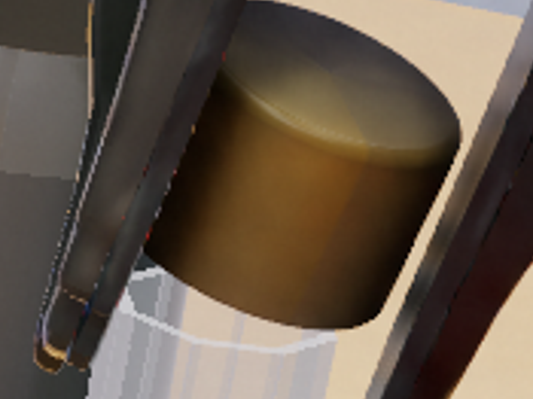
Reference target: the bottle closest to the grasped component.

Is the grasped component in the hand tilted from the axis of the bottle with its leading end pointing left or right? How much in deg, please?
left, 12°
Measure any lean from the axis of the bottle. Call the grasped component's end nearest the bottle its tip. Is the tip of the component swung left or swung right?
It's swung left.
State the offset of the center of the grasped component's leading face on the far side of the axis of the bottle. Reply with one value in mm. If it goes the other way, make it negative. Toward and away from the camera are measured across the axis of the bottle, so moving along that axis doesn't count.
+6.9
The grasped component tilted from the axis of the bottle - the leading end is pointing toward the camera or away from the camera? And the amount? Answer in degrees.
away, 7°
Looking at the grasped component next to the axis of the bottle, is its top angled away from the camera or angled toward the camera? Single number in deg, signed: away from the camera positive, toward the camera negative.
-7
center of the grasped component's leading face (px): (246, 248)
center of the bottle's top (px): (222, 309)
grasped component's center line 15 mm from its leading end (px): (311, 109)
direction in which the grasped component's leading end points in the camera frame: [-0.41, 0.82, 0.40]
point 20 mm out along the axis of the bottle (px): (265, 99)
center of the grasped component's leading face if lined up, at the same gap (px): (231, 269)
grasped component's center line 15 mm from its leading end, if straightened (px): (278, 92)
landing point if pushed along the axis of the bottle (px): (238, 287)
